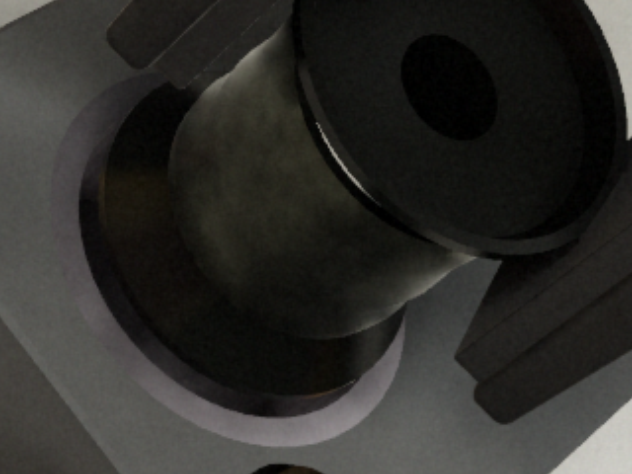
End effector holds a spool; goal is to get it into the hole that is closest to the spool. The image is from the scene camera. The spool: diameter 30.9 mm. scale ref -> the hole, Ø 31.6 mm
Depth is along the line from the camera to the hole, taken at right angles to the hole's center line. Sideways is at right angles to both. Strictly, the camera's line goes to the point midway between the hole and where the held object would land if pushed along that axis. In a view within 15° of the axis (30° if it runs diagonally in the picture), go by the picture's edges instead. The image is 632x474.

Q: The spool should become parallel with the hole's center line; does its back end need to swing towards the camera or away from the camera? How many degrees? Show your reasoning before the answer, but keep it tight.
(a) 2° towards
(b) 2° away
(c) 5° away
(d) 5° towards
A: If it were straight, the spool would be seen about 44° from end-on
It's seen about 39° from end-on
Its back end leans 44 - 39 = 5° towards the camera, so its leading end points away from the camera
Answer: c
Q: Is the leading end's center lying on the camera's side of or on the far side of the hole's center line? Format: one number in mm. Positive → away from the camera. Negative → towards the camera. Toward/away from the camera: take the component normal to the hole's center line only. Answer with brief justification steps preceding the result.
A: Leading end at [256, 235], hole at [236, 255]
Gap along the axis ≈ 2.9 mm
Pushed straight in, it lands at [239, 249]
Its miss has a component of 5.9 px away from the camera
Scale that way ≈ 8.11 px/mm
Offset = 5.9 / 8.11 = 0.7 mm
Answer: 0.7
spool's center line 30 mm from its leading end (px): [442, 92]
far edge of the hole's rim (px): [330, 177]
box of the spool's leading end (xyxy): [97, 76, 403, 399]
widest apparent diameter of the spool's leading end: 352 px
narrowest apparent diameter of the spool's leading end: 272 px
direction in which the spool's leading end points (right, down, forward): [-0.58, 0.31, 0.76]
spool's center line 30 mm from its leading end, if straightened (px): [456, 71]
